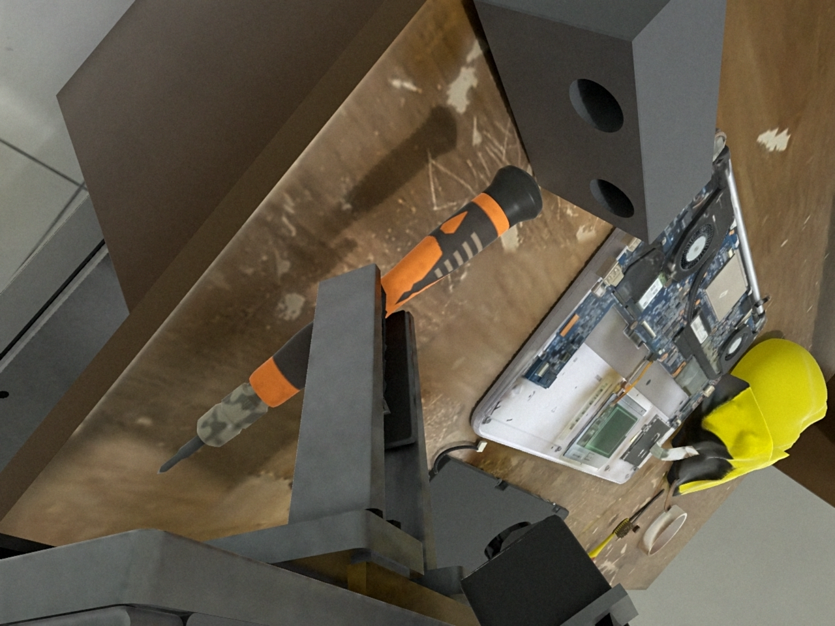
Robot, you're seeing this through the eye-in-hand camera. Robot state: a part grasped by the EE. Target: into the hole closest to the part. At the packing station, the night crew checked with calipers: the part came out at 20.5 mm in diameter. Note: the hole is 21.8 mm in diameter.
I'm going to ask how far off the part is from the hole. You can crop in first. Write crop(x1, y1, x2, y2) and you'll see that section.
crop(300, 40, 640, 380)
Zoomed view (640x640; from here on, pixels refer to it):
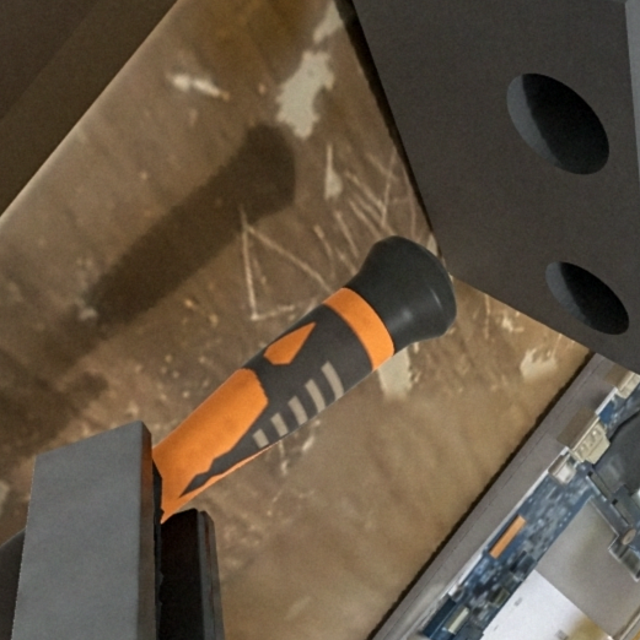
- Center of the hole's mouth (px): [556, 125]
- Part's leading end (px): [436, 267]
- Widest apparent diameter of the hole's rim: 125 px
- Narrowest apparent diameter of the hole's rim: 71 px
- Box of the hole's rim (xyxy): [506, 73, 609, 174]
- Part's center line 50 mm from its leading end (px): [217, 438]
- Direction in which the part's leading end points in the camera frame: [0.79, -0.62, 0.06]
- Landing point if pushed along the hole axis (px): [550, 147]
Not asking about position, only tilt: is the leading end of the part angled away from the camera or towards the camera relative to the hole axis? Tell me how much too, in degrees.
Away, 1.7 degrees
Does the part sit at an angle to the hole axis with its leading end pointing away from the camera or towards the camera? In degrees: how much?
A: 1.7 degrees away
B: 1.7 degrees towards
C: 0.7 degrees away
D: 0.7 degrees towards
A
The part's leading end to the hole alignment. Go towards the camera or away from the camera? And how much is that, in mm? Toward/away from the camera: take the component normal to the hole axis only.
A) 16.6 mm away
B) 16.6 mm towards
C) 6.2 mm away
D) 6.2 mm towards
D
